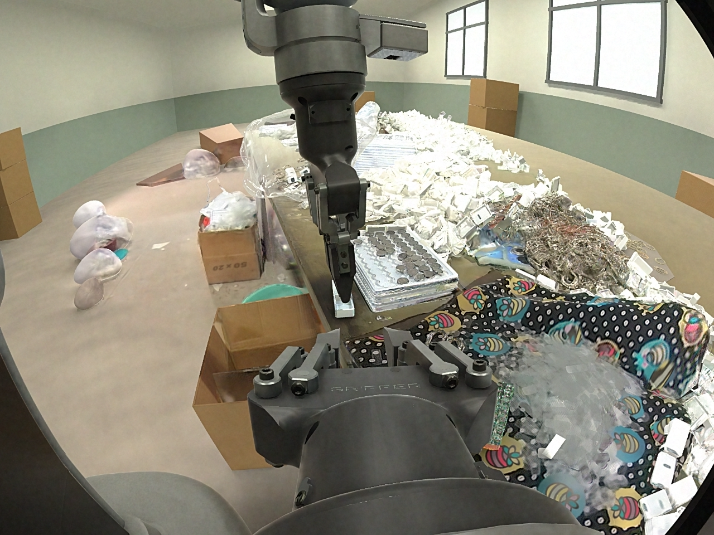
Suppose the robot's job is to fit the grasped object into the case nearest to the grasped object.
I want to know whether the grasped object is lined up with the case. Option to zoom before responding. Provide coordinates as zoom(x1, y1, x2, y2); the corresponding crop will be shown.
zoom(300, 260, 400, 360)
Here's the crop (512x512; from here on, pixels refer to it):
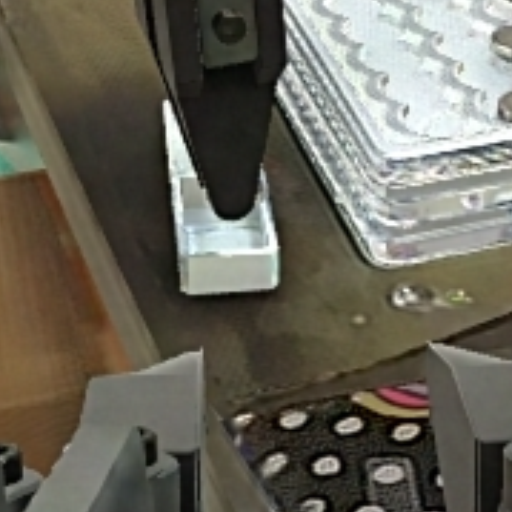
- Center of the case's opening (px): [223, 211]
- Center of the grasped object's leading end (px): [235, 201]
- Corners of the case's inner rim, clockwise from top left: [178, 177], [257, 172], [271, 248], [186, 253]
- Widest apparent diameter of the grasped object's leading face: 62 px
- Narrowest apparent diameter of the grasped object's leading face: 29 px
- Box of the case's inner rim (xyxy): [178, 172, 271, 253]
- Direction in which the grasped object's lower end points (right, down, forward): [0.11, 0.91, 0.39]
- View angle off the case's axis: 54 degrees
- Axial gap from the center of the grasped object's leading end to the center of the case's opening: 3 mm
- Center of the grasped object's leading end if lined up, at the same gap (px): [223, 199]
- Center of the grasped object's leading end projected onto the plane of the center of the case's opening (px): [235, 214]

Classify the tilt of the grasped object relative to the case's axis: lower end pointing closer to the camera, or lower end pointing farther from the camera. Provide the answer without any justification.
Closer

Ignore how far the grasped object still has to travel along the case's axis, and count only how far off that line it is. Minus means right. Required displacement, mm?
2 mm

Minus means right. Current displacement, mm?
-2 mm

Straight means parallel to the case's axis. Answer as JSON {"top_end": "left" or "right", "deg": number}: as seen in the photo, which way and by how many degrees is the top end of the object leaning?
{"top_end": "left", "deg": 6}
